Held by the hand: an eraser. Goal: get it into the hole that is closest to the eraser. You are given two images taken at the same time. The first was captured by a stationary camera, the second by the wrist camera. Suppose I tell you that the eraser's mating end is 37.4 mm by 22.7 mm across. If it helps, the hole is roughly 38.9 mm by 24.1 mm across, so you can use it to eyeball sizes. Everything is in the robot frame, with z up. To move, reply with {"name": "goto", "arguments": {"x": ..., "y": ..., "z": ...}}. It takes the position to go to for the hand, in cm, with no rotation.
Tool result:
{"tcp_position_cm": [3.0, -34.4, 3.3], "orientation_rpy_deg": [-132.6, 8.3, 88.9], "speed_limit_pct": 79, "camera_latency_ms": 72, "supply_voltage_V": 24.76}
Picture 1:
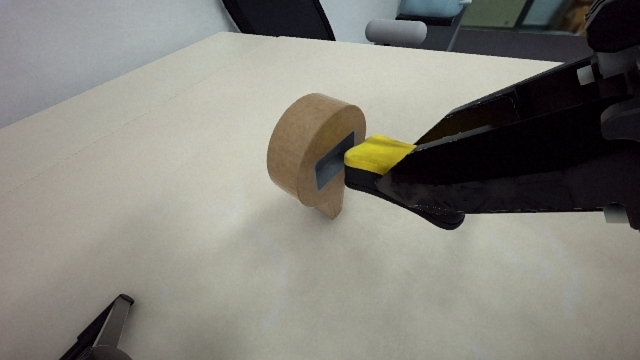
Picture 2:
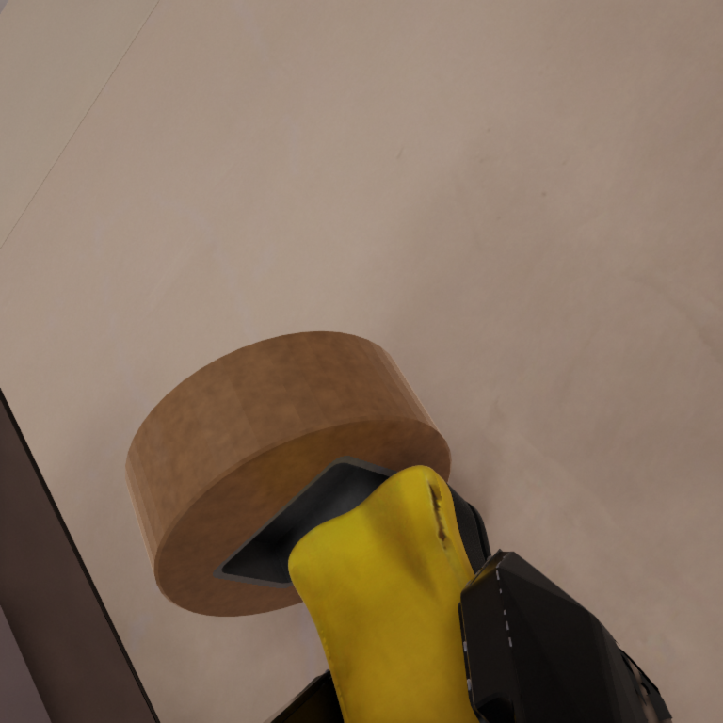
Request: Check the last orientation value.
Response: [-132.6, 8.3, 88.9]
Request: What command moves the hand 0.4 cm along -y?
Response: {"name": "goto", "arguments": {"x": 3.0, "y": -34.8, "z": 3.3}}
